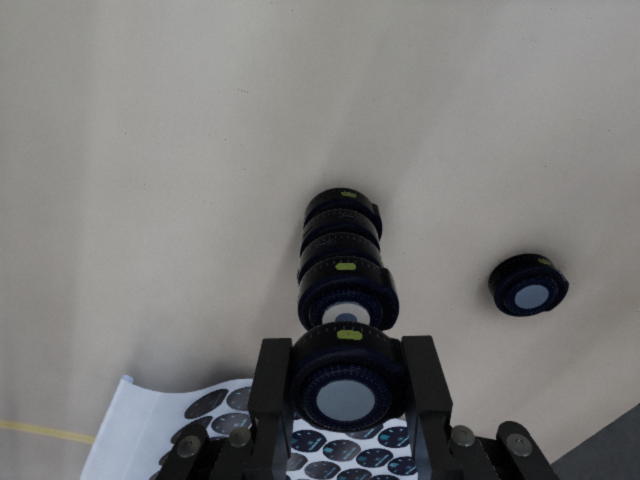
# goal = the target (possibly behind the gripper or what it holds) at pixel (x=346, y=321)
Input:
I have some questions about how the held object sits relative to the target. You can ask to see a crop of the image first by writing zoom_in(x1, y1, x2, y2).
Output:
zoom_in(260, 260, 460, 460)
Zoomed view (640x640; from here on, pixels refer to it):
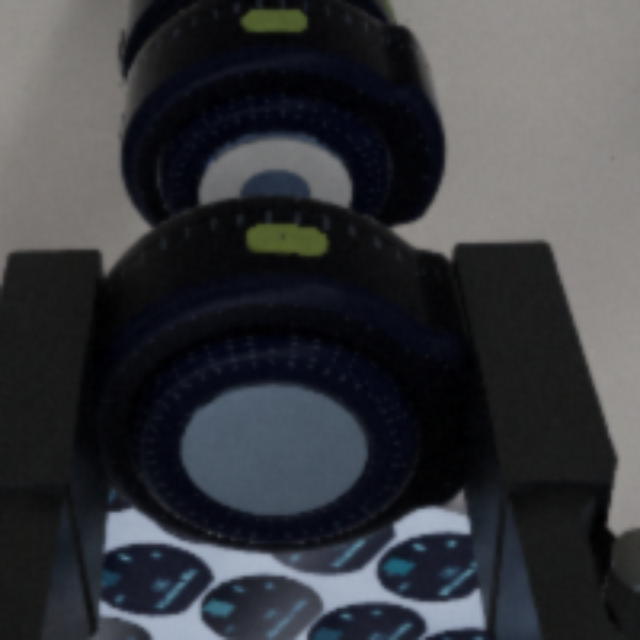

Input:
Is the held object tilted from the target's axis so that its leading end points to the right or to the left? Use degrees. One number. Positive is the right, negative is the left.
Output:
1

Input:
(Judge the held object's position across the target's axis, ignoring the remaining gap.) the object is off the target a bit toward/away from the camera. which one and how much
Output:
toward, 1 mm

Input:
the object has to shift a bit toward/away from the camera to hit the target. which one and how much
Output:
away, 1 mm

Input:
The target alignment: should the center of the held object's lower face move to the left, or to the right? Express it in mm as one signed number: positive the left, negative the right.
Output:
0

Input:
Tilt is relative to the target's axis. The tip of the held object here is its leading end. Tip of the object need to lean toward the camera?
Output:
Yes

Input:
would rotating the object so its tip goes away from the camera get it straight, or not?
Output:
no
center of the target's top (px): [275, 197]
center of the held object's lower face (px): [281, 332]
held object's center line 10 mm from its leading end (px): [285, 429]
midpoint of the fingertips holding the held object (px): [281, 351]
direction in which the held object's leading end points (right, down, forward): [0.04, -0.47, 0.88]
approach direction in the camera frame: [0.01, -0.58, 0.82]

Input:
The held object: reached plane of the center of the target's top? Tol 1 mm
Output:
no
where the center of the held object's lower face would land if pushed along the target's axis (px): [274, 189]
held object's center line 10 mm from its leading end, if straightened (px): [287, 440]
